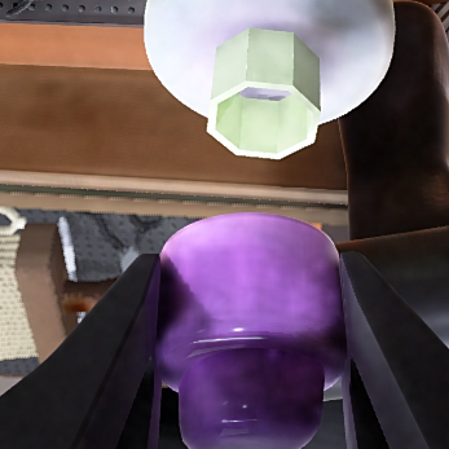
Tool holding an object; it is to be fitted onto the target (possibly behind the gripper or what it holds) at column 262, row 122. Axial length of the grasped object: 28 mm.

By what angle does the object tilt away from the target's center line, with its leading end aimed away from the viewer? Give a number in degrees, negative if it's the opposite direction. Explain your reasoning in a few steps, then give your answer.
If it were straight, the object would be seen about 57° from end-on
It's seen about 61° from end-on
Its rear end leans 61 - 57 = 4° away from the viewer, so its leading end points toward the viewer
Answer: -4

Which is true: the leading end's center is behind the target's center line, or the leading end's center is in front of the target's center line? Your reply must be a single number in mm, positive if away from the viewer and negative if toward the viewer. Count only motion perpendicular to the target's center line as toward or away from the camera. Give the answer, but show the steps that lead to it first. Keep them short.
Leading end at (248, 257), target at (262, 122)
Gap along the axis ≈ 34.4 mm
Pushed straight on, it lands at (259, 97)
Its miss has a component of 24.0 px toward the viewer
Scale that way ≈ 3.68 px/mm
Offset = 24.0 / 3.68 = 6.5 mm
Answer: -6.5

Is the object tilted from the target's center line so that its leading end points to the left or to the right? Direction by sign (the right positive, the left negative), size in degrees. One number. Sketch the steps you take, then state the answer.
Leading end at (248, 257)
20 mm back along its center line: (251, 388)
If it were straight, that would be at (239, 383)
The difference has a component of 12.4 px to the right
At about 7.36 px/mm, that's 12.4 / 7.36 = 1.7 mm
Its rear end leans asin(1.7 / 20) = 5° that way, so its leading end points to the left
Answer: -5

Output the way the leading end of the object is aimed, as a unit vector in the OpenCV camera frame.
[-0.01, -0.74, 0.67]

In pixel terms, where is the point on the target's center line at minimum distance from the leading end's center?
(252, 280)
